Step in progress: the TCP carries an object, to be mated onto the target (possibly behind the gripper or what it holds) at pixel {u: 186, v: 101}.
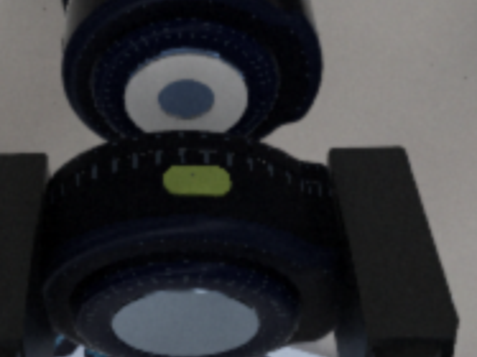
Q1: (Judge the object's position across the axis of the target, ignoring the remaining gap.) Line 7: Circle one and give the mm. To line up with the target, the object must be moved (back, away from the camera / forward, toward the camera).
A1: Back, away from the camera, 1.0 mm
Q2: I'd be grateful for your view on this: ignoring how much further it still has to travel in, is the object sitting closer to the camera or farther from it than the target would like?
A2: closer
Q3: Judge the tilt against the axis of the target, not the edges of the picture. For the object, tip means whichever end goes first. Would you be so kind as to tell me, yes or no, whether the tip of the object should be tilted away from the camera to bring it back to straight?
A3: Yes
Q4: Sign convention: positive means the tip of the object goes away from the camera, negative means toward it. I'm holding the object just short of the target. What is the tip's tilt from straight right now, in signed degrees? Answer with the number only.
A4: -9
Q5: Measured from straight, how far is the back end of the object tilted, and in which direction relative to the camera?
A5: 9°, away from the camera
